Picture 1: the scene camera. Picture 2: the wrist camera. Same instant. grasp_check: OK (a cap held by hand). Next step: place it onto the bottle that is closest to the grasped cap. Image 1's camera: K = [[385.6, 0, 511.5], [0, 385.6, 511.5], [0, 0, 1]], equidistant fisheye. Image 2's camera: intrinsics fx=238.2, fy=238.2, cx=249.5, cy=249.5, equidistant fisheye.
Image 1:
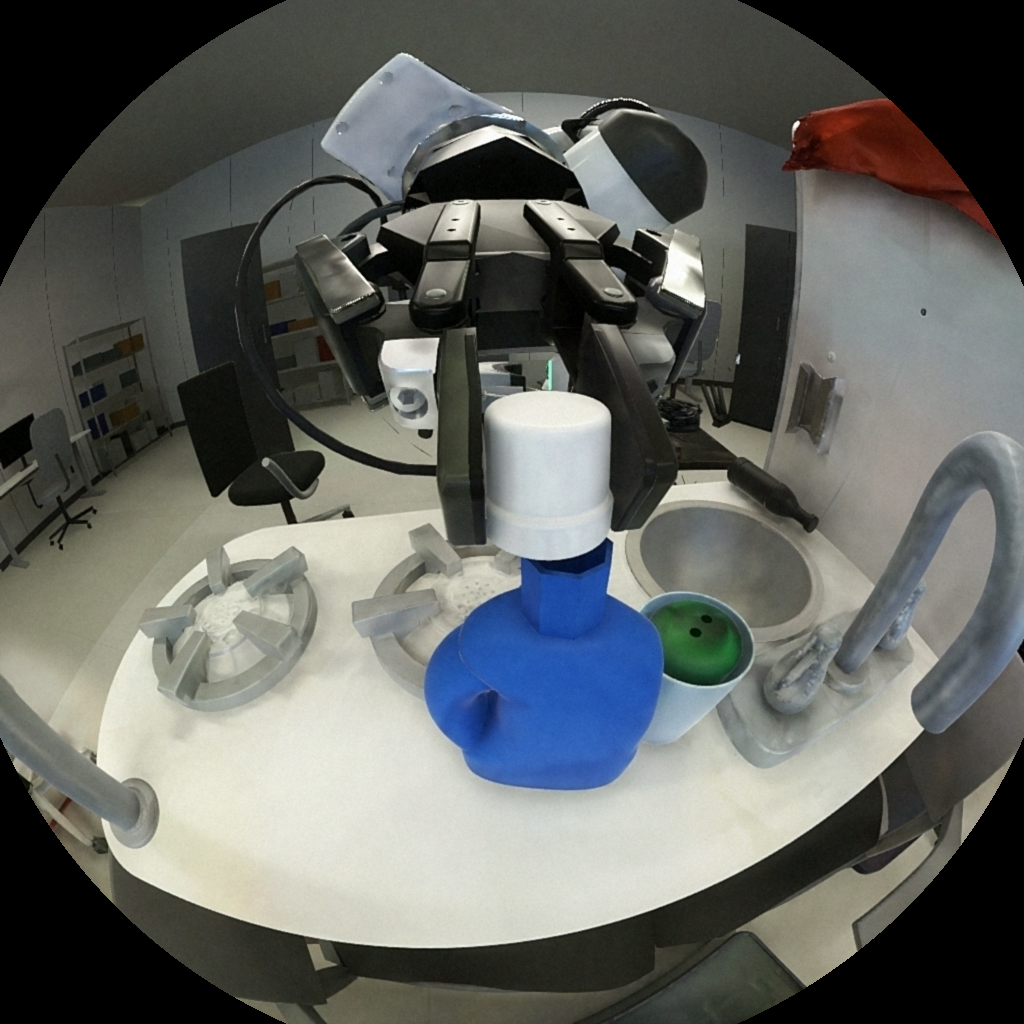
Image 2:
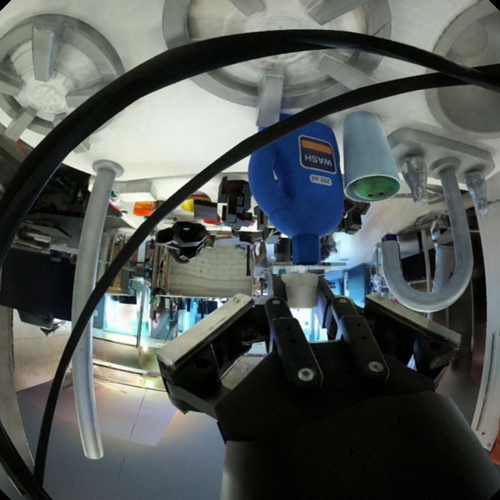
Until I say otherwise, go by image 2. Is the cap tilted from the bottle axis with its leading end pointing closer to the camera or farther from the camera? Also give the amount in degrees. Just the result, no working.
closer, 1 deg

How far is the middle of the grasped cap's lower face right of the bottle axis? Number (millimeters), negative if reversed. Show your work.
Leading end at [299, 274], bottle at [306, 263]
Gap along the axis ≈ 7.9 mm
Pushed straight on, it lands at [299, 263]
Its miss has a component of 7.1 px left
Scale that way ≈ 1.43 px/mm
Offset = 7.1 / 1.43 = 5.0 mm
=> -5.0
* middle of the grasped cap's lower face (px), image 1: [546, 518]
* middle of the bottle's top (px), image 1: [568, 547]
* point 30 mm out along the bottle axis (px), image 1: [575, 408]
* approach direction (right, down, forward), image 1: [0.03, 0.84, 0.54]
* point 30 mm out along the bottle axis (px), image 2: [306, 306]
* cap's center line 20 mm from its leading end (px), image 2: [299, 303]
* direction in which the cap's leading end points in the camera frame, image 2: [0.03, -0.98, 0.20]
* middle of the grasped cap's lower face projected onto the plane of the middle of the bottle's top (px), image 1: [545, 550]

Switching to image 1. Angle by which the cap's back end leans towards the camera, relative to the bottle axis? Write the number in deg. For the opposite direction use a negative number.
1
